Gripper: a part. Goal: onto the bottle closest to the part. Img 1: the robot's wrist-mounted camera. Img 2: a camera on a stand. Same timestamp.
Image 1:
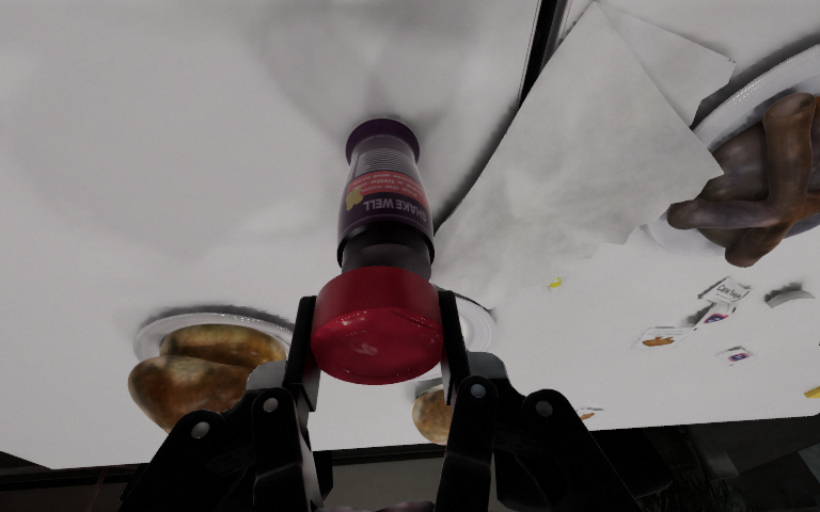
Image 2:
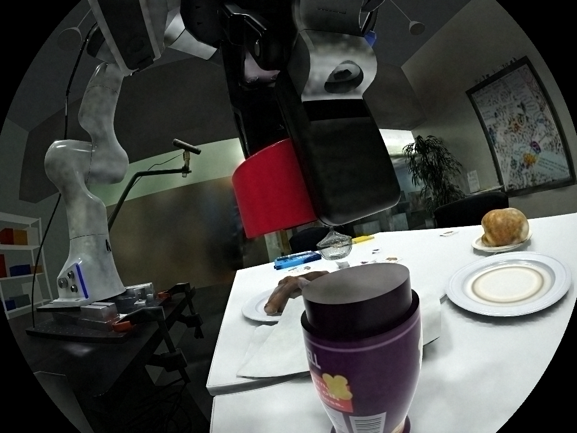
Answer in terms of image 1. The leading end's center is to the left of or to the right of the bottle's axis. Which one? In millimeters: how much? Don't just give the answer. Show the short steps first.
Leading end at (378, 308), bottle at (386, 275)
Gap along the axis ≈ 26.0 mm
Pushed straight on, it lands at (378, 260)
Its miss has a component of 8.5 px left
Scale that way ≈ 2.19 px/mm
Offset = 8.5 / 2.19 = 3.9 mm
Final answer: left, 3.9 mm
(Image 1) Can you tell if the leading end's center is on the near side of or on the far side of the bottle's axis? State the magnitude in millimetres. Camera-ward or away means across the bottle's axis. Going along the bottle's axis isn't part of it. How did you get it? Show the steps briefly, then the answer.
Image 1: leading end at (378, 308), bottle at (386, 275)
Image 2: leading end at (319, 218), bottle at (355, 279)
Let g be the gap along the axis, d the offset away from image 1's camera, and s the offset to the right in image 1
s ≈ -3.9 mm
In image 1 it looks 13.2 mm out along the axis: 0.77 g + 0.64 d + 0.01 s = 13.2
In image 2 it looks -7.8 mm across the axis (right is positive): 0.9 d - 0.43 s = -7.8
Solving: g = 25.9 mm, d = -10.5 mm
Final answer: near side, 10.5 mm
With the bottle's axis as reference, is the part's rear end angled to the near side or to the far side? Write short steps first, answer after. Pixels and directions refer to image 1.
Leading end at (378, 308)
20 mm back along its center line: (379, 352)
If it were straight, that would be at (379, 354)
The difference has a component of 1.5 px to the near side
At about 1.35 px/mm, that's 1.5 / 1.35 = 1.1 mm
Its rear end leans asin(1.1 / 20) = 3° that way, so its leading end points to the far side
Final answer: near side
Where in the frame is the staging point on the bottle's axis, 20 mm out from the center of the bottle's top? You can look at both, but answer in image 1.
(387, 310)
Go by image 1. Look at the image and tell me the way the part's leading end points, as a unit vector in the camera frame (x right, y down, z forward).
[-0.07, -0.69, 0.72]
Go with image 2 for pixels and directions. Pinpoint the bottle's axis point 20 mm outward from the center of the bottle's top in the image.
(345, 228)
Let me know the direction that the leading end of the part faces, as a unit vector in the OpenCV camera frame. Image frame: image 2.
[0.27, 0.96, -0.04]
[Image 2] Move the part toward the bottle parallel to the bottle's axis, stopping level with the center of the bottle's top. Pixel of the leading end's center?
(334, 290)
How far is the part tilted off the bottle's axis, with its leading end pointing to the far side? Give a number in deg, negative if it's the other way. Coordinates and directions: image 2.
+1
